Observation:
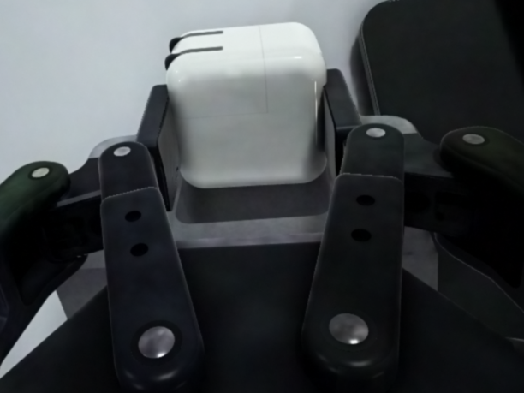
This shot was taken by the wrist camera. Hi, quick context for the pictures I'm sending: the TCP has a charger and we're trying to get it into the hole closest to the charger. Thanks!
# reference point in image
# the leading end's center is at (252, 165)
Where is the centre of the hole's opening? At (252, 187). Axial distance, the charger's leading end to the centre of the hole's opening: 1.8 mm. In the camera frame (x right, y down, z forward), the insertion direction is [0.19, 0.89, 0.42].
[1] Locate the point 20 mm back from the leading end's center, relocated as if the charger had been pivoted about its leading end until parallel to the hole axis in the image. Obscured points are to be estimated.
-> (243, 113)
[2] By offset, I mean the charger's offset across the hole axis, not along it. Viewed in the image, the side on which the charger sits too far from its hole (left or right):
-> Right
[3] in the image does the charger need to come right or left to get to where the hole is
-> left
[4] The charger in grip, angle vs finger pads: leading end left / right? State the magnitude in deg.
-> 1° left
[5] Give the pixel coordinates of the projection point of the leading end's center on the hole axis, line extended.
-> (251, 182)
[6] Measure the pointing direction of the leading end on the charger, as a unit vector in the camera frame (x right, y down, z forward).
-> [0.12, 0.89, 0.45]
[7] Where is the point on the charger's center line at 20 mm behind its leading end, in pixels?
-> (248, 113)
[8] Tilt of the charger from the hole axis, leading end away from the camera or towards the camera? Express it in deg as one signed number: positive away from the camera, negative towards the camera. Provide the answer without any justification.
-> 1
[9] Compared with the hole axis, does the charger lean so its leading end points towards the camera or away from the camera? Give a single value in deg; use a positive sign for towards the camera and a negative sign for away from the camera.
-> -1
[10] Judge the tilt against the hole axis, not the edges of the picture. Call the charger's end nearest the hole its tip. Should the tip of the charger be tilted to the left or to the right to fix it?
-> The tip should be tilted to the right.
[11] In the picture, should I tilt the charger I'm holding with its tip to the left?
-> No
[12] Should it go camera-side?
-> Yes.
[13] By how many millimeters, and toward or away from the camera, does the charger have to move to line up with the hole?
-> 9 mm toward the camera.
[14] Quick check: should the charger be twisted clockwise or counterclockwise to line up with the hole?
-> clockwise
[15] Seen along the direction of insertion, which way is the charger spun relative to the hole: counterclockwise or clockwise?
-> It's spun counterclockwise.
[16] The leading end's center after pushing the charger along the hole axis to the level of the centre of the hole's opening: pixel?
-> (252, 170)
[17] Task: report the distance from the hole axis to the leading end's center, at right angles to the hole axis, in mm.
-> 9
